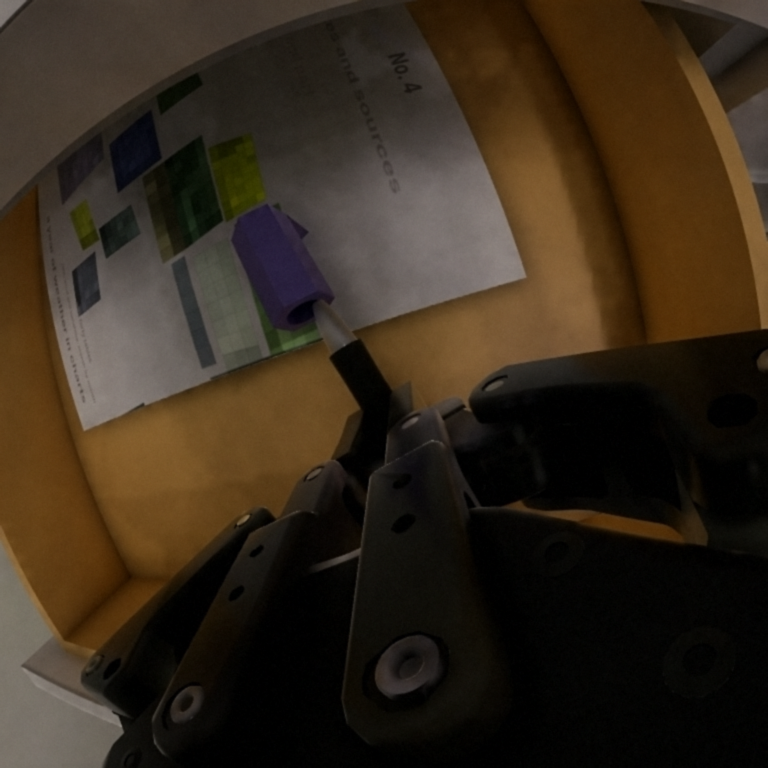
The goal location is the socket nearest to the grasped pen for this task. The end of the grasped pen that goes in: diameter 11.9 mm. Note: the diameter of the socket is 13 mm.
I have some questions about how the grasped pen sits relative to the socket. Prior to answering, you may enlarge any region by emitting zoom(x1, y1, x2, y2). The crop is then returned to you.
zoom(250, 250, 470, 470)
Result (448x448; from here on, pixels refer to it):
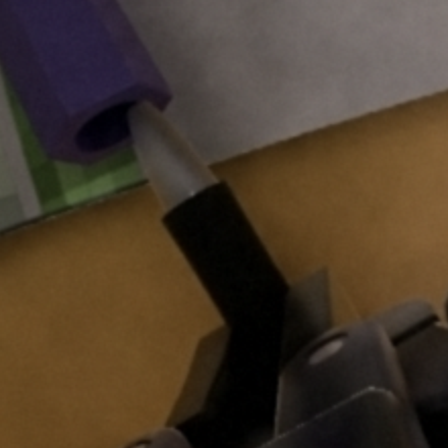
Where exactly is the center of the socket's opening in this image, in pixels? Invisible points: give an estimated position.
[111, 127]
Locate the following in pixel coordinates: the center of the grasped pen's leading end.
[136, 106]
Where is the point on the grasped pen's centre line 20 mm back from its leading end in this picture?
[203, 216]
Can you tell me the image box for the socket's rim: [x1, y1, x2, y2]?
[74, 101, 147, 151]
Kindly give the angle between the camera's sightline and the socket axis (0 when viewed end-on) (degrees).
64
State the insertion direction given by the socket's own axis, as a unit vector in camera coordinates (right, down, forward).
[-0.50, -0.84, 0.19]
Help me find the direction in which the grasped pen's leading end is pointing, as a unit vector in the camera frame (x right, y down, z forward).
[-0.52, -0.85, -0.05]
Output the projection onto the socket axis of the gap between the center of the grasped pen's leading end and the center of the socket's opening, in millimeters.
1.3
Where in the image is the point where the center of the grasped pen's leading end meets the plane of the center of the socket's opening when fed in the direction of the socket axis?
[132, 99]
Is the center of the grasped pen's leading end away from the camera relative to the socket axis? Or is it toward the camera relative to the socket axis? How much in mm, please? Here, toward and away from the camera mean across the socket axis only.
4.8 mm toward
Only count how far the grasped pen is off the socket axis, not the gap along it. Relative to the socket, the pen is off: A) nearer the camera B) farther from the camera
A
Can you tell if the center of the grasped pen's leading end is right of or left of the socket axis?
Right
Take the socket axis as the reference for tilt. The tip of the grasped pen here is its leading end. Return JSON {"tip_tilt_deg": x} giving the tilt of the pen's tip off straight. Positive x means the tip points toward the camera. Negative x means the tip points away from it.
{"tip_tilt_deg": 14}
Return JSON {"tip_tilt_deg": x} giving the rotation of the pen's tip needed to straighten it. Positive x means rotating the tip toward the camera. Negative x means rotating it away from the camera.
{"tip_tilt_deg": -14}
